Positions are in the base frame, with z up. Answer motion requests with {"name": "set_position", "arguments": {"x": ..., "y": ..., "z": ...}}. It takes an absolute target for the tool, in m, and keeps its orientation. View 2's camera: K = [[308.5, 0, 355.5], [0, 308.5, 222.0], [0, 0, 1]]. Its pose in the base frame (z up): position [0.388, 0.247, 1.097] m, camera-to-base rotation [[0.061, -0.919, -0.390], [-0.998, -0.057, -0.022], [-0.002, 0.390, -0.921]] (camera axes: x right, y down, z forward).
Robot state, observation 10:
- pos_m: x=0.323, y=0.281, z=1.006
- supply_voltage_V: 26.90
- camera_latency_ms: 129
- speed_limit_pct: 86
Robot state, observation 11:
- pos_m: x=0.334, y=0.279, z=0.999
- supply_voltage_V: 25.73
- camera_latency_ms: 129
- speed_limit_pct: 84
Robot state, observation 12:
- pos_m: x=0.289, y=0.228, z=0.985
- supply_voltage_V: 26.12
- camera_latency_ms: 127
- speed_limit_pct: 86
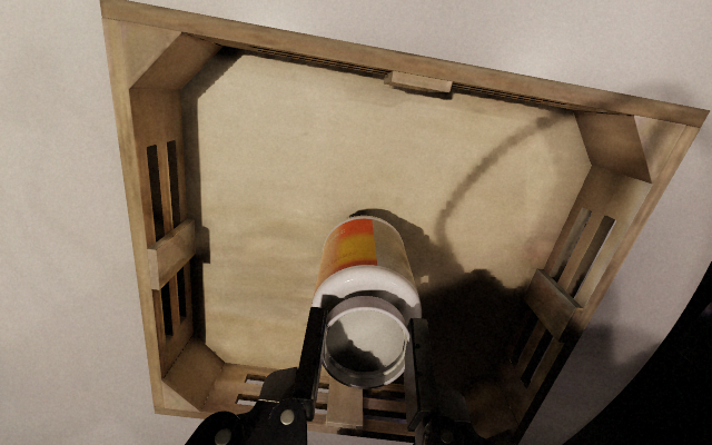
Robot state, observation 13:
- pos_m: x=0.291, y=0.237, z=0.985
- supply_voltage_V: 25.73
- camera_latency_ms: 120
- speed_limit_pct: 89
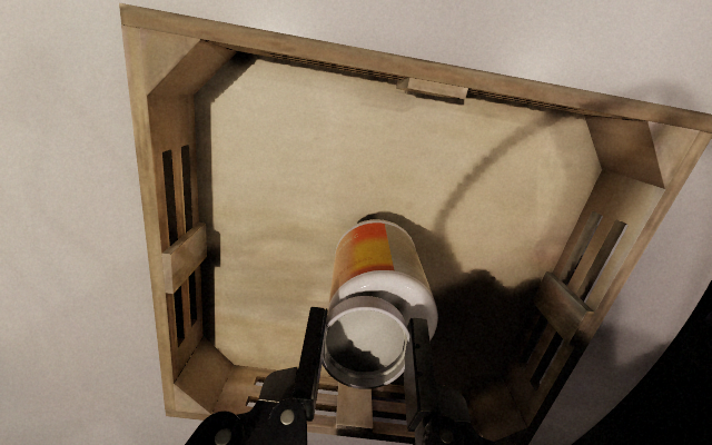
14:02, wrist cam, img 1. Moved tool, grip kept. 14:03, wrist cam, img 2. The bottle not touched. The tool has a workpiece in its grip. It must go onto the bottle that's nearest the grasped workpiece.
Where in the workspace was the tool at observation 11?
x=0.334, y=0.279, z=0.999
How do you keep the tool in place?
{"name": "set_position", "arguments": {"x": 0.291, "y": 0.237, "z": 0.985}}
